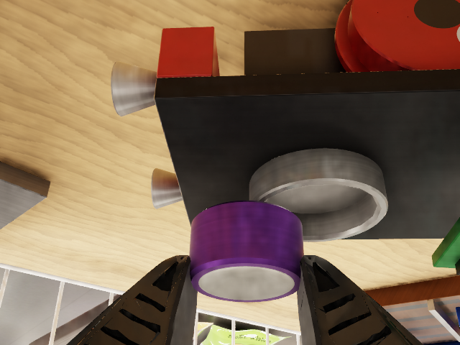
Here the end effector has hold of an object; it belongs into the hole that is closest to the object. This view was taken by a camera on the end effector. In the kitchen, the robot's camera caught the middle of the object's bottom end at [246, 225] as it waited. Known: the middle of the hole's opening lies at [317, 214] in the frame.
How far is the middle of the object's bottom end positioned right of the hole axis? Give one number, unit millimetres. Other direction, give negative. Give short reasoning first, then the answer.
Leading end at [246, 225], hole at [317, 214]
Gap along the axis ≈ 2.9 mm
Pushed straight in, it lands at [246, 209]
Its miss has a component of 71.0 px left
Scale that way ≈ 6.0 px/mm
Offset = 71.0 / 6.0 = 11.8 mm
So: -11.8

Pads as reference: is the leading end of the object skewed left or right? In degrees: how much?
0°

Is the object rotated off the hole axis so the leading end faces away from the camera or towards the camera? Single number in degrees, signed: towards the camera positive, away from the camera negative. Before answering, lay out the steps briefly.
If it were straight, the object would be seen about 64° from end-on
It's seen about 63° from end-on
Its tail end leans 64 - 63 = 1° towards the camera, so its leading end points away from the camera
So: -1

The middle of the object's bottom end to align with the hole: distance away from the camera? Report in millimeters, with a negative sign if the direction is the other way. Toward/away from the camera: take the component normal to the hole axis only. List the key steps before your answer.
Leading end at [246, 225], hole at [317, 214]
Gap along the axis ≈ 2.9 mm
Pushed straight in, it lands at [246, 209]
Its miss has a component of 7.1 px towards the camera
Scale that way ≈ 2.74 px/mm
Offset = 7.1 / 2.74 = 2.6 mm
So: +2.6
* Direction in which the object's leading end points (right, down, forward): [0.02, -0.84, 0.54]
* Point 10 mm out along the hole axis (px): [322, 271]
